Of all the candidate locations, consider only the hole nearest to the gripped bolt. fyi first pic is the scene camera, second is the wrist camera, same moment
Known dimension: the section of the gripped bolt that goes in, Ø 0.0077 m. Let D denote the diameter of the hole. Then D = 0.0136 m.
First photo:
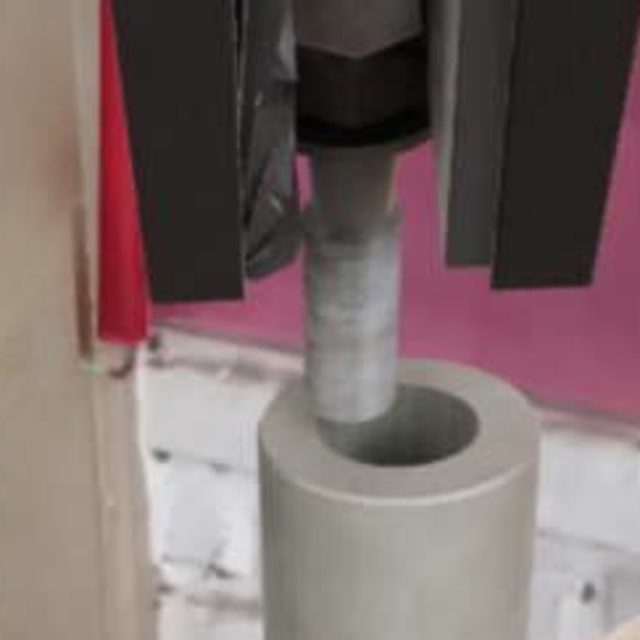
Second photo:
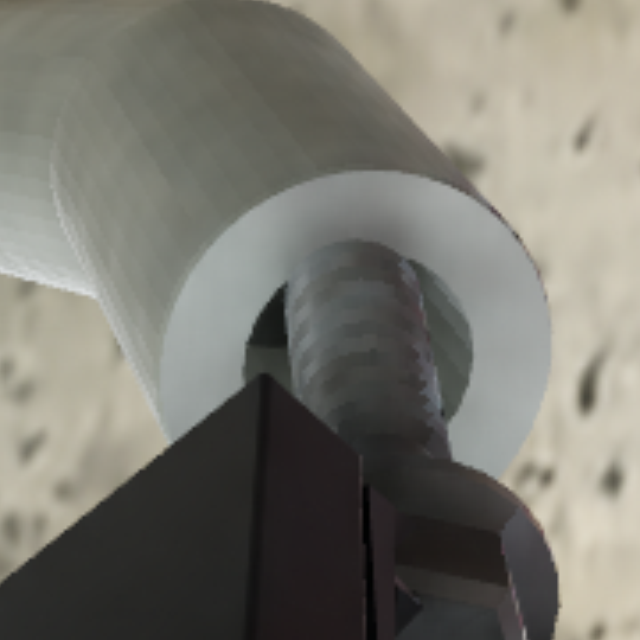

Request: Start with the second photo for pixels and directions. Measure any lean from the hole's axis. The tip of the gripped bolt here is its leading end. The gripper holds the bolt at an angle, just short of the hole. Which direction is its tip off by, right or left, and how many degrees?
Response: Right, 9 degrees
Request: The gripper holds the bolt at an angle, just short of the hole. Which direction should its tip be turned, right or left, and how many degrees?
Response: Left, 9 degrees
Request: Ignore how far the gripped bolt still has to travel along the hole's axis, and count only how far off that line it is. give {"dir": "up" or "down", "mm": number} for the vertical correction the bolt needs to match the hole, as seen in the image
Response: {"dir": "down", "mm": 4.5}
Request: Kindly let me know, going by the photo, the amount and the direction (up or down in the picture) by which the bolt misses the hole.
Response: Up, 4.5 mm
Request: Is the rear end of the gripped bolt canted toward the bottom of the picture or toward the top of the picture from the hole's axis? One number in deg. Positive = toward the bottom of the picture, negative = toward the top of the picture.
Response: +9
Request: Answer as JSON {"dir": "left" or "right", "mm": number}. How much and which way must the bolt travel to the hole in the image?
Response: {"dir": "right", "mm": 0.8}
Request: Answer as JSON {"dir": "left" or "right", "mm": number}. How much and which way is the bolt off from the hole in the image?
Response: {"dir": "left", "mm": 0.8}
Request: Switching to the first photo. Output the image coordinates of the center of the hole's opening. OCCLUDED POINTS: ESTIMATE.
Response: (397, 424)
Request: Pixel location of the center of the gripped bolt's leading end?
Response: (350, 391)
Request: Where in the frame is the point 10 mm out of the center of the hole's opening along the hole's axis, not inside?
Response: (398, 320)
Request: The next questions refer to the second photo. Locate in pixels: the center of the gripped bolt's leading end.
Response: (352, 300)
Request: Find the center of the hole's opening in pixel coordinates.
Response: (359, 363)
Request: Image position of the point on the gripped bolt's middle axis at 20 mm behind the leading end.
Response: (380, 485)
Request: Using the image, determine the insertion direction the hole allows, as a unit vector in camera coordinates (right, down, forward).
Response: [-0.28, -0.25, 0.93]
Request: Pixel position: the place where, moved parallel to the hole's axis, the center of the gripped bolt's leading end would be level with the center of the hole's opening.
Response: (345, 290)
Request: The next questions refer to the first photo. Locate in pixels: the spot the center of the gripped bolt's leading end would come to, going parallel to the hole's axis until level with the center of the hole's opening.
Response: (350, 410)
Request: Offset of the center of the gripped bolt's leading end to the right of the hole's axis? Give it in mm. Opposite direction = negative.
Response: -3.9
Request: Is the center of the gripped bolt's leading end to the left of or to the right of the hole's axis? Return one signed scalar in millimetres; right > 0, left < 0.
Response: -3.9
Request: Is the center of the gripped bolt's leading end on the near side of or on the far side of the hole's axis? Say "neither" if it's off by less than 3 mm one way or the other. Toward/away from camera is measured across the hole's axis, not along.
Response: neither
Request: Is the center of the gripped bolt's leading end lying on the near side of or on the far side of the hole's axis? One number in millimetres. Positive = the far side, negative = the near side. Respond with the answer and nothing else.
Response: +2.4
